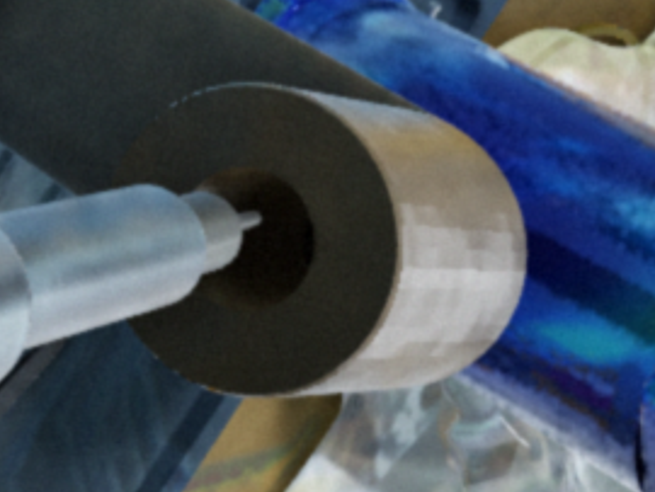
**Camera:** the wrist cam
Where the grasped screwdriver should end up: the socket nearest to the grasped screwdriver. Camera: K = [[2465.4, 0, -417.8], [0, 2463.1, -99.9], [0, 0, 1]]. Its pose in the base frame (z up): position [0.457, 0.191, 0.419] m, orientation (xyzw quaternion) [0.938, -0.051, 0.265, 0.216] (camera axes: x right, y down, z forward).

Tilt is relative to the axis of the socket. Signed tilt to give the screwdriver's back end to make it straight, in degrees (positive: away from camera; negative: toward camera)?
+1.6°
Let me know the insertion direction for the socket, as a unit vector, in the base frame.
[0.86, -0.45, -0.24]
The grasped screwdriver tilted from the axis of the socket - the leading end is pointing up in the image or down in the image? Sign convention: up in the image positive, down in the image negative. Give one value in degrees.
6.9
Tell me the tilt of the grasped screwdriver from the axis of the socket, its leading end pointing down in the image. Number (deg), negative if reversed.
-6.9
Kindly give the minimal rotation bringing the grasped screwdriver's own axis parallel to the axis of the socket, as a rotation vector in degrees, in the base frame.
[-3, -3, -5]
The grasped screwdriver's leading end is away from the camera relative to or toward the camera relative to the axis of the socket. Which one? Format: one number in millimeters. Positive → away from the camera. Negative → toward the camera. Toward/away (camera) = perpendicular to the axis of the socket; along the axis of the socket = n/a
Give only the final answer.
-3.7
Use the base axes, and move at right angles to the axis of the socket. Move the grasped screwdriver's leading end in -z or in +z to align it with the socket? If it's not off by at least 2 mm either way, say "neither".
-z
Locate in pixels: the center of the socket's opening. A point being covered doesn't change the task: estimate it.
(244,238)
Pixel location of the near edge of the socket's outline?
(314,243)
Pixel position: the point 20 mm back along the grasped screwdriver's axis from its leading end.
(138,248)
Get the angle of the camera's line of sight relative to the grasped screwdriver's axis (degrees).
21.6
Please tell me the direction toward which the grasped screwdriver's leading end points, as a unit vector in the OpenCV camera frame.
[0.59, 0.01, 0.81]
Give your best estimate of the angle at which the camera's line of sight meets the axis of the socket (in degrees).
22.4
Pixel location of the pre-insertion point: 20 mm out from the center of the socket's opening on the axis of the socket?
(125,232)
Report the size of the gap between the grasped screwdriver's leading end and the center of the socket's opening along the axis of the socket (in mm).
7.2
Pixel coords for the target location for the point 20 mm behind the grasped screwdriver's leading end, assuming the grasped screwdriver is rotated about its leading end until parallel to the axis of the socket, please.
(130,209)
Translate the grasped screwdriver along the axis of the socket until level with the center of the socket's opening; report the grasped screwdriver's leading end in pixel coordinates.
(294,221)
